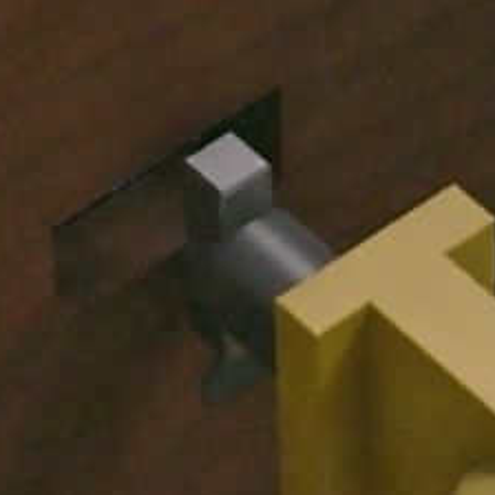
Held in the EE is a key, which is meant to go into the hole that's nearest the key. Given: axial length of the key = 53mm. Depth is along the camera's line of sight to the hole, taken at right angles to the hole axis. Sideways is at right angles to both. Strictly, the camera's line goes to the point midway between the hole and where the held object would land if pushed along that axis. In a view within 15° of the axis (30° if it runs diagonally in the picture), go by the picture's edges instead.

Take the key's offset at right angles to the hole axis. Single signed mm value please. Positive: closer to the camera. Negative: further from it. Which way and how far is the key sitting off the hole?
-2.7

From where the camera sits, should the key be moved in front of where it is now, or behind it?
in front
